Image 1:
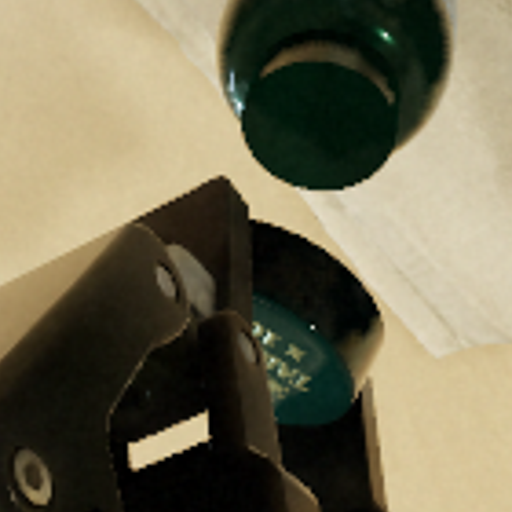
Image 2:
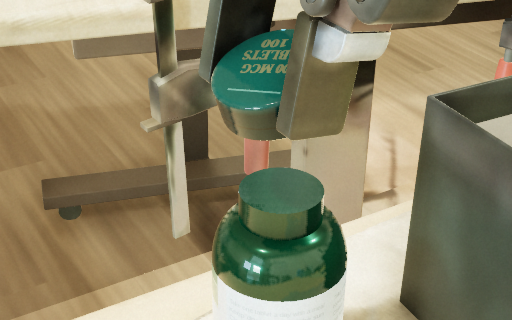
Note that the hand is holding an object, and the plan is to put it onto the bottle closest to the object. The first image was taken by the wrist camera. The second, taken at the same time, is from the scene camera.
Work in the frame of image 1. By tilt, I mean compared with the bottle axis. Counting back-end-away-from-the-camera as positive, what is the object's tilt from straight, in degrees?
13 degrees
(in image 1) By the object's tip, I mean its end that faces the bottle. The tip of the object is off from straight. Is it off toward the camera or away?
toward
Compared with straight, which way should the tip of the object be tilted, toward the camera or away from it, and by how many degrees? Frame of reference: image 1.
Away from the camera, 13°
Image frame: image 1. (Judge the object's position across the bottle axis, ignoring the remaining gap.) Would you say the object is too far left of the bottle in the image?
Yes
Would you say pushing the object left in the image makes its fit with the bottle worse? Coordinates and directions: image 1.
Yes
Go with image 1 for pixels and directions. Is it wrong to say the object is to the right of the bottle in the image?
Yes
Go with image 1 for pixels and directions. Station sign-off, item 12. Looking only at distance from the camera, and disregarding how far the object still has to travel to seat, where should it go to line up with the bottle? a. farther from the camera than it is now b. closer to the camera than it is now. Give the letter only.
b
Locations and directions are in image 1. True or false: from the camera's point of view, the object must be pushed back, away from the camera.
False
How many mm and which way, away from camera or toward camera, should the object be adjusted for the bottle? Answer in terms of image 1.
8.1 mm toward the camera.
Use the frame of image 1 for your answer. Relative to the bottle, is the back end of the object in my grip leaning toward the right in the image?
No
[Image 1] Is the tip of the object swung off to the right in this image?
Yes.
